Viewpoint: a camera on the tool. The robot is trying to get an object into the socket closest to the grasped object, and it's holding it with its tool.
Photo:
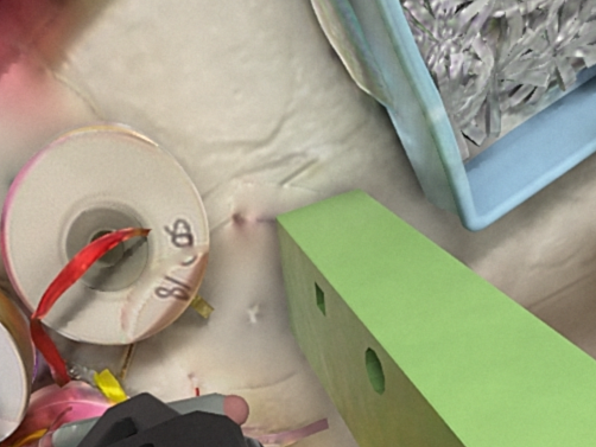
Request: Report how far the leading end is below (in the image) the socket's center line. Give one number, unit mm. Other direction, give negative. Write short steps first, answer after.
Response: Leading end at [247, 408], socket at [374, 371]
Gap along the axis ≈ 32.8 mm
Pushed straight in, it lands at [370, 373]
Its miss has a component of 0.4 px toward the bottom of the picture
Scale that way ≈ 3.87 px/mm
Offset = 0.4 / 3.87 = 0.1 mm
Answer: +0.1
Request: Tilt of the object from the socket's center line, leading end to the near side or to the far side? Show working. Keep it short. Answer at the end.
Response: If it were straight, the object would be seen about 86° from end-on
It's seen about 107° from end-on
Its back end leans 107 - 86 = 21° to the far side, so its leading end points to the near side
Answer: Near side
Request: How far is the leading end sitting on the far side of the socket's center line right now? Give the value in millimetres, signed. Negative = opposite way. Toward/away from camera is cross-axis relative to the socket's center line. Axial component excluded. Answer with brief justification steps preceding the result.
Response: Leading end at [247, 408], socket at [374, 371]
Gap along the axis ≈ 32.8 mm
Pushed straight in, it lands at [370, 373]
Its miss has a component of 4.8 px to the far side
Scale that way ≈ 1.24 px/mm
Offset = 4.8 / 1.24 = 3.9 mm
Answer: +3.9
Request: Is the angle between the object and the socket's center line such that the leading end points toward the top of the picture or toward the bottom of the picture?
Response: Down
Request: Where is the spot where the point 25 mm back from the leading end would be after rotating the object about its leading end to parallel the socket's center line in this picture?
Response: [159, 433]
